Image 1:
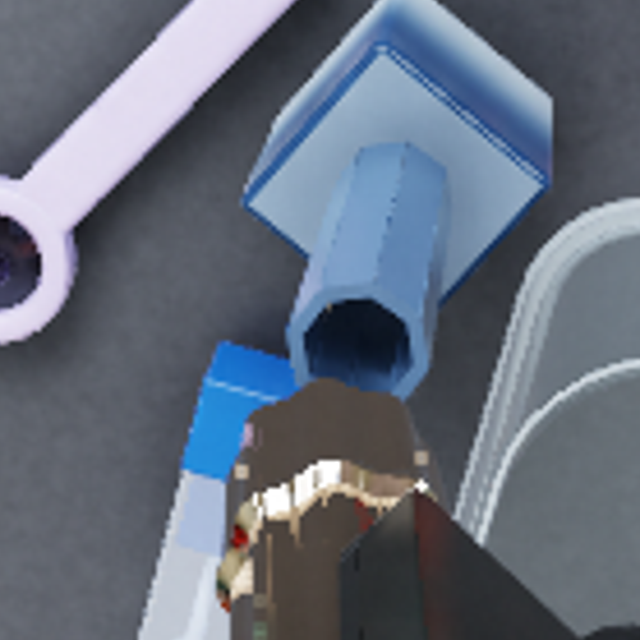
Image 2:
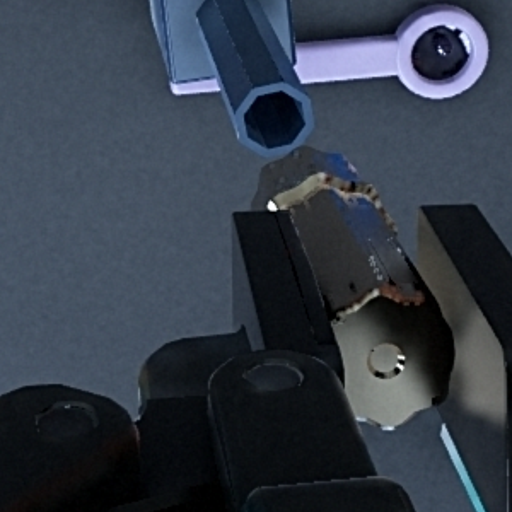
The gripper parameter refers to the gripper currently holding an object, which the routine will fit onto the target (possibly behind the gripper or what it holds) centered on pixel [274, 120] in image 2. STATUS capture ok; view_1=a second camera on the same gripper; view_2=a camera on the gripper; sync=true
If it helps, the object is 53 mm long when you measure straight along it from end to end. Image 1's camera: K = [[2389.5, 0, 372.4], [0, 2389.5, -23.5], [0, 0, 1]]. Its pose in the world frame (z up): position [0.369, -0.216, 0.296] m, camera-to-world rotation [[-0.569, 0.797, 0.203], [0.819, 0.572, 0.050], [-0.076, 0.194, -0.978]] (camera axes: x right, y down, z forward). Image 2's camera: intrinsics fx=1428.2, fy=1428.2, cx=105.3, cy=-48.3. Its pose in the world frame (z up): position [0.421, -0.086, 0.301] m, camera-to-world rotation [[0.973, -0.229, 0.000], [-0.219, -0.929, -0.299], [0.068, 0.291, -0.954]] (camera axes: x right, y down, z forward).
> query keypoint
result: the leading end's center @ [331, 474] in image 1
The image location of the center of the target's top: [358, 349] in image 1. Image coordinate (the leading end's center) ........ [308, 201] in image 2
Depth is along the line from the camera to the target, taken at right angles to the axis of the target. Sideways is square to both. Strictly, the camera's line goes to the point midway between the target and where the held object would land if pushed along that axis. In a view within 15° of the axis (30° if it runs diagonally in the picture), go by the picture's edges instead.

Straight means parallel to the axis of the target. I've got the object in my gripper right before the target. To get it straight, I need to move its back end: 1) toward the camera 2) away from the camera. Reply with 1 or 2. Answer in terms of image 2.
2

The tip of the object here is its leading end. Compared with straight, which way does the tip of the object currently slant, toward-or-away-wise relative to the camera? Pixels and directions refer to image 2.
Away from the camera
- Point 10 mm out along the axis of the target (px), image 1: [348, 389]
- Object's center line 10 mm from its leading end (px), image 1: [338, 535]
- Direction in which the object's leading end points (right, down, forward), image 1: [-0.06, -0.27, 0.96]
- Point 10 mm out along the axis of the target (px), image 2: [286, 145]
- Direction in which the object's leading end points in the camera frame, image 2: [-0.01, -0.15, 0.99]
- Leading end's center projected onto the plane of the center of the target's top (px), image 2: [272, 119]
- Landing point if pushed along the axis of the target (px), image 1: [361, 347]
